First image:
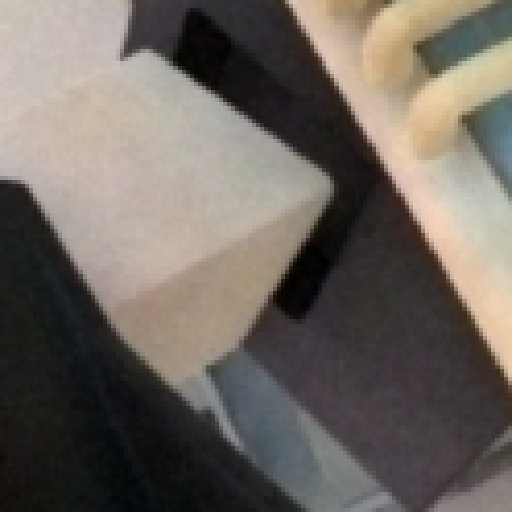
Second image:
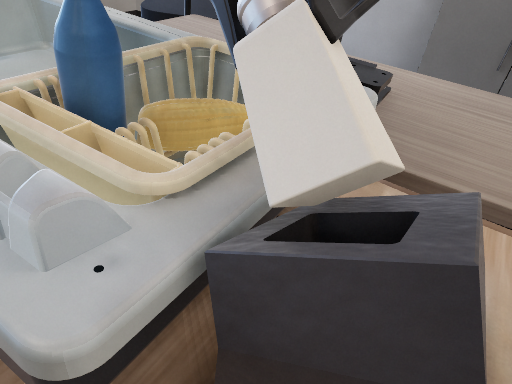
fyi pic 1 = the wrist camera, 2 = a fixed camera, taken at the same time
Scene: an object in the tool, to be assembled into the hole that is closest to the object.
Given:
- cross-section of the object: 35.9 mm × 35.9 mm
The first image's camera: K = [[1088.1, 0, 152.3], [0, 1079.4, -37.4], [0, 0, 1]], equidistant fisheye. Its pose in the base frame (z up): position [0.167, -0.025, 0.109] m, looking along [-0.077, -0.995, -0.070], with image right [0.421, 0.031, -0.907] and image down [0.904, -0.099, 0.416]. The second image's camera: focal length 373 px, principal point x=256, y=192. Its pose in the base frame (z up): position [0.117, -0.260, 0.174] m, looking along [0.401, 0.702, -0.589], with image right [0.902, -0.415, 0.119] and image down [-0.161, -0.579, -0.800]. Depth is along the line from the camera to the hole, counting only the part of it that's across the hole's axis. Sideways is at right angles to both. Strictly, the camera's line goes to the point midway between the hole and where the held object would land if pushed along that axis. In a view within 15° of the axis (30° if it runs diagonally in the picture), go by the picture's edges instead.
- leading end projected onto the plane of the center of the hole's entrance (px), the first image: x=245, y=171
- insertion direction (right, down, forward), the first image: [0.75, -0.30, 0.60]
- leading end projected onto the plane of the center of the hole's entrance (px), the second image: x=345, y=225
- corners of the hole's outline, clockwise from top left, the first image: x=190, y=0, x=383, y=173, x=298, y=328, x=141, y=169
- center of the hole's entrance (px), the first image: x=247, y=171
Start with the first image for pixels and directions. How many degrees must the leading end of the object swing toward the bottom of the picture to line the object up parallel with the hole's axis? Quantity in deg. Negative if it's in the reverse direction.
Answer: 0
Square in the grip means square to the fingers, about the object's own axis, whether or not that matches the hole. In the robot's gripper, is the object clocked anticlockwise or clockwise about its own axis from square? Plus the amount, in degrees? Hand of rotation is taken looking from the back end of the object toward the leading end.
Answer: anticlockwise, 3 degrees
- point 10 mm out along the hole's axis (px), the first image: x=200, y=198
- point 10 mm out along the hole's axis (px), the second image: x=341, y=194
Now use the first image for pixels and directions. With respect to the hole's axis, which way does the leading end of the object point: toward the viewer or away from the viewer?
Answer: away
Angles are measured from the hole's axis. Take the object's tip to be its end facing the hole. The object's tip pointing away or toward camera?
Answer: away
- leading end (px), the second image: x=341, y=189
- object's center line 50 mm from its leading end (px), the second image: x=290, y=53
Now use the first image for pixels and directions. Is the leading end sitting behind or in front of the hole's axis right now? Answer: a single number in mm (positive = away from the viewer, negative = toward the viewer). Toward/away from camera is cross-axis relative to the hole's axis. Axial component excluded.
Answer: 0
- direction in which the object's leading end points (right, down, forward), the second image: [0.31, 0.94, -0.17]
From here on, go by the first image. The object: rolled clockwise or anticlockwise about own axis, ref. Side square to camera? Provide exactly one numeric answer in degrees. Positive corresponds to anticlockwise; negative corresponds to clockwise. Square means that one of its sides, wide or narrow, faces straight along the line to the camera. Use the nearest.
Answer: 26
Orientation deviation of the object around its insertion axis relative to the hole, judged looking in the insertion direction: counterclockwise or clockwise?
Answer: counterclockwise
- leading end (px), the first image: x=191, y=203
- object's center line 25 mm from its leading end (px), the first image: x=92, y=259
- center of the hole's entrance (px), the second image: x=344, y=225
